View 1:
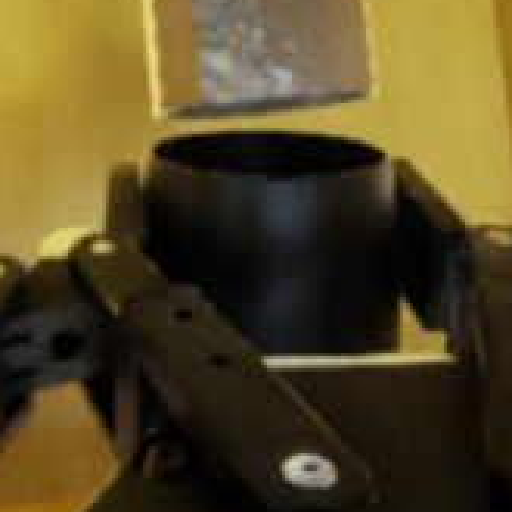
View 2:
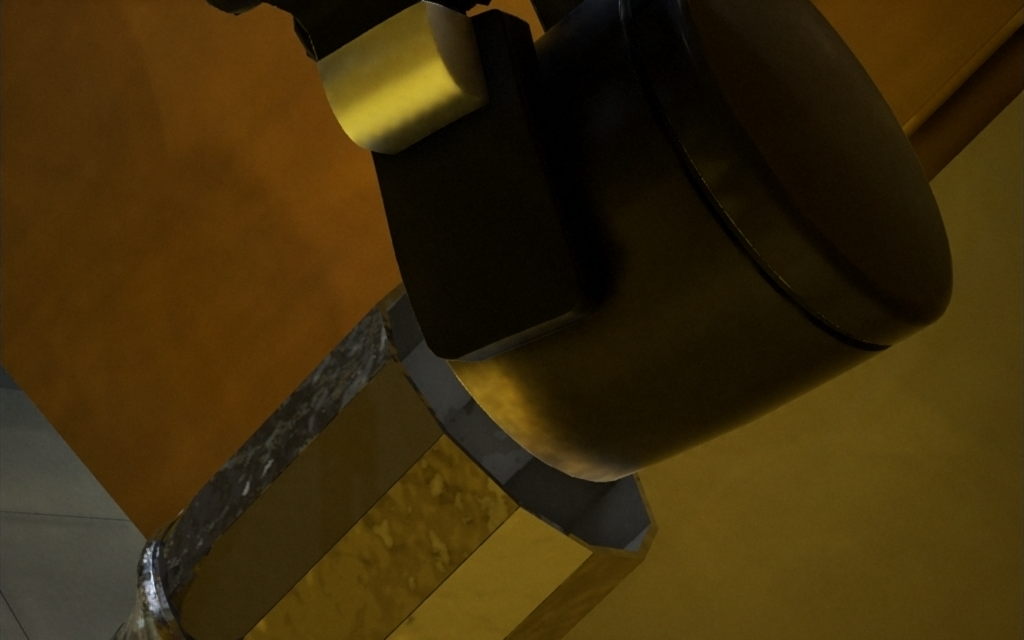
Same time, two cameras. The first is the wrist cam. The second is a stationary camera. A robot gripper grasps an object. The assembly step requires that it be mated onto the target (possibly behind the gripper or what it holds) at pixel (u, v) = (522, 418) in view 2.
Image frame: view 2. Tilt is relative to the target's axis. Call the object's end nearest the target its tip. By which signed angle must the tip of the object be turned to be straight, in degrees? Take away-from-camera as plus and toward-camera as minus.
-9°

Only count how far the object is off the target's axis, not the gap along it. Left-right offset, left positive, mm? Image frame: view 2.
9.8 mm

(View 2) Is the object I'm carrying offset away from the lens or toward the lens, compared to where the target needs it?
It's offset away from the lens.
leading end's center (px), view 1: (265, 149)
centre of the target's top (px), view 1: (263, 107)
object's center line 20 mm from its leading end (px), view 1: (264, 239)
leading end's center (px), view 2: (520, 315)
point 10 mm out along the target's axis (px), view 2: (572, 367)
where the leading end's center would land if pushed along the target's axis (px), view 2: (472, 364)
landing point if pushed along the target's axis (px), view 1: (260, 103)

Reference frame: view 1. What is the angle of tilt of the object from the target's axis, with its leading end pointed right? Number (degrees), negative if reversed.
7
